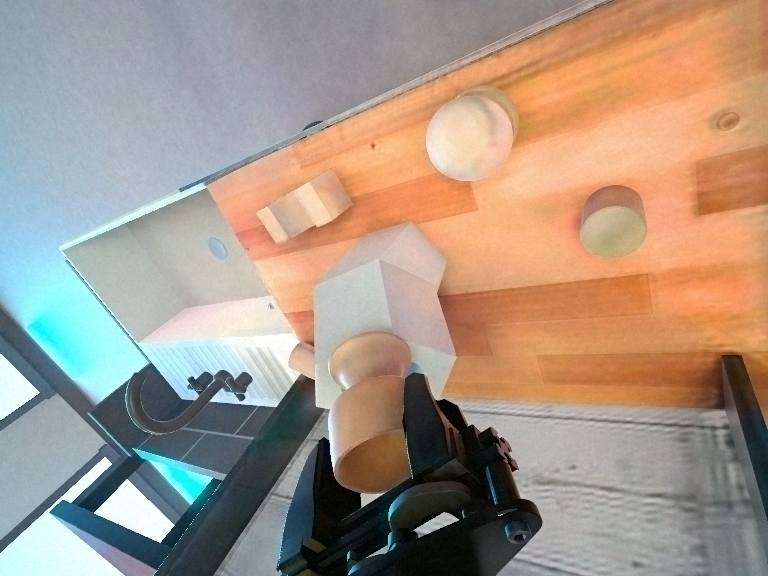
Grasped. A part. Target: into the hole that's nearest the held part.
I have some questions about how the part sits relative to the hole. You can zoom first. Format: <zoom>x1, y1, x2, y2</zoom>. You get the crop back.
<zoom>220, 250, 500, 530</zoom>
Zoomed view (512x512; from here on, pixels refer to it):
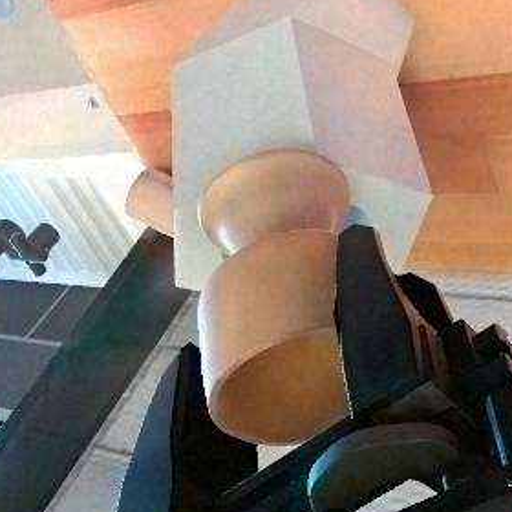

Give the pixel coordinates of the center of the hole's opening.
[299, 244]

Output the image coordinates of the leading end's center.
[274, 204]

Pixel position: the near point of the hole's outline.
[293, 200]

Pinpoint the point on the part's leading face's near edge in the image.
[265, 148]

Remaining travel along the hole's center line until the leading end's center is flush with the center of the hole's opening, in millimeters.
4 mm

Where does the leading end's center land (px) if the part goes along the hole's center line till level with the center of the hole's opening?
[273, 192]

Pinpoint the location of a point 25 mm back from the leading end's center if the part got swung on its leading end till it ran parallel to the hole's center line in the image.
[286, 286]

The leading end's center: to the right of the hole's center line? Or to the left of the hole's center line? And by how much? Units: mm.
5 mm left

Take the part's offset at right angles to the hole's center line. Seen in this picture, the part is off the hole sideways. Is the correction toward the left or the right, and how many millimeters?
Toward the right, 5 mm

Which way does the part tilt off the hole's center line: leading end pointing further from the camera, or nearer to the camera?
Further

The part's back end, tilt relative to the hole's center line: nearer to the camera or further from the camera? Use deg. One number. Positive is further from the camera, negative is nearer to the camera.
-9.4

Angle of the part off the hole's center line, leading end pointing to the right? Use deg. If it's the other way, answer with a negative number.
-3.2

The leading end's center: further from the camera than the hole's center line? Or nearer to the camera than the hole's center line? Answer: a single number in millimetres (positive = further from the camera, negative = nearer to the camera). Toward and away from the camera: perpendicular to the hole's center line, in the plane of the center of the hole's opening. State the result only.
-30

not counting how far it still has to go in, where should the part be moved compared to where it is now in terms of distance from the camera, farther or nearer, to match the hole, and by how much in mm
farther, 30 mm
